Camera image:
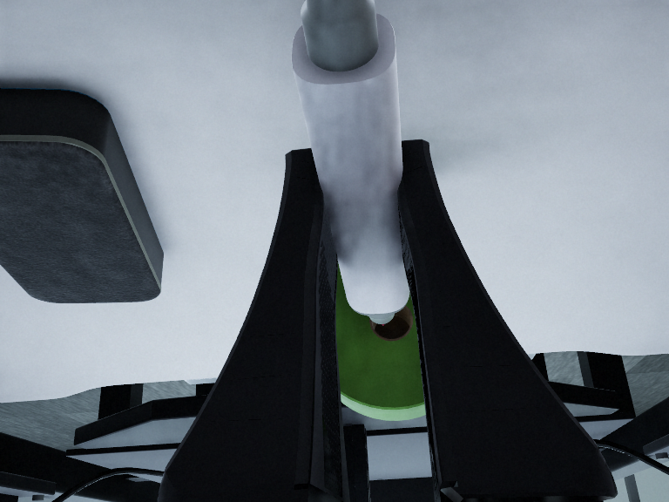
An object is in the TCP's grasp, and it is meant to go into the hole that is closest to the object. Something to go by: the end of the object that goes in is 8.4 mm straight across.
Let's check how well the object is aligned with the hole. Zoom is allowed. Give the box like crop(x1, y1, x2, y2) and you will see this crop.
crop(340, 290, 440, 390)
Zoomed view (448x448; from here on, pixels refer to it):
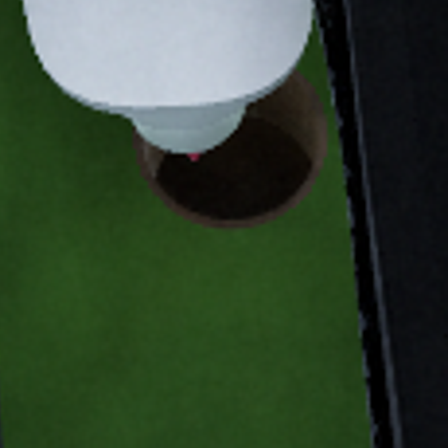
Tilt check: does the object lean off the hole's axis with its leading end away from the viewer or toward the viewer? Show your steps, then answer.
Leading end at (195, 155)
20 mm back along its center line: (173, 6)
If it were straight, that would be at (180, 45)
The difference has a component of 40.3 px away from the viewer
At about 16.32 px/mm, that's 40.3 / 16.32 = 2.5 mm
Its rear end leans asin(2.5 / 20) = 7° that way, so its leading end points toward the viewer
So: toward
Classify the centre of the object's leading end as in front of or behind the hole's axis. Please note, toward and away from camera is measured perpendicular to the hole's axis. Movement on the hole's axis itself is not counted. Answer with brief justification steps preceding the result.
Leading end at (195, 155), hole at (230, 135)
Gap along the axis ≈ 1.5 mm
Pushed straight in, it lands at (196, 163)
Its miss has a component of 24.3 px toward the viewer
Scale that way ≈ 14.95 px/mm
Offset = 24.3 / 14.95 = 1.6 mm
So: in front
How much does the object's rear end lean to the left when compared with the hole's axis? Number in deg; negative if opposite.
0
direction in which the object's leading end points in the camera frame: [0.12, 0.52, 0.84]
